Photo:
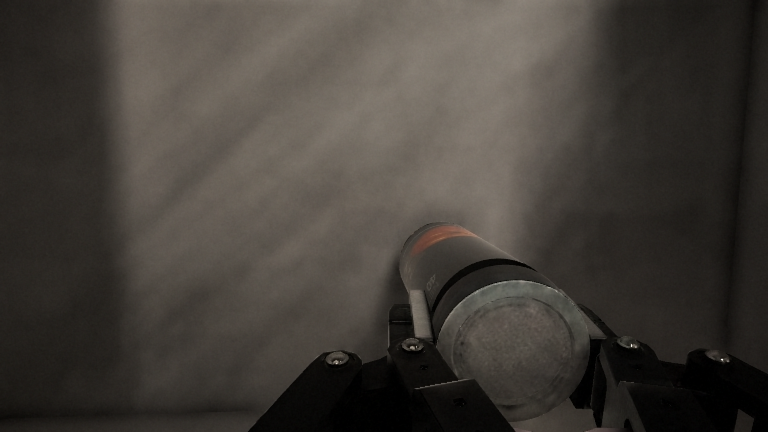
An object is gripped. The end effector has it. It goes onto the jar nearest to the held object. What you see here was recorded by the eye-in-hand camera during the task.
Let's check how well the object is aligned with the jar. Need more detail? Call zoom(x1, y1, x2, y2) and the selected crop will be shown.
zoom(310, 182, 560, 432)
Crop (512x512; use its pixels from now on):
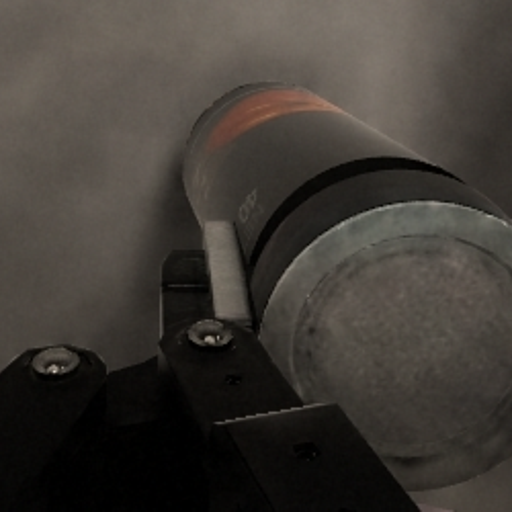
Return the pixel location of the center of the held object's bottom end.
(391, 307)
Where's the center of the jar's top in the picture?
(380, 292)
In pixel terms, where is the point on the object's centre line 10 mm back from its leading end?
(410, 342)
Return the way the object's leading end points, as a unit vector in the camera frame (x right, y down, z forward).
[-0.01, -0.22, 0.97]
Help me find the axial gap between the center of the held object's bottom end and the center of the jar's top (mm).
6.5 mm
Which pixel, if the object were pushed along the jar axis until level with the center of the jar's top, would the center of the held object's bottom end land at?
(377, 291)
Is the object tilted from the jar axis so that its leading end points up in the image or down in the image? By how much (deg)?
Up, 6.5°
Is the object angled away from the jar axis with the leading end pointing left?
No
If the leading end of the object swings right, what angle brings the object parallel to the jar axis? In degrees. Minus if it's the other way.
-3.4
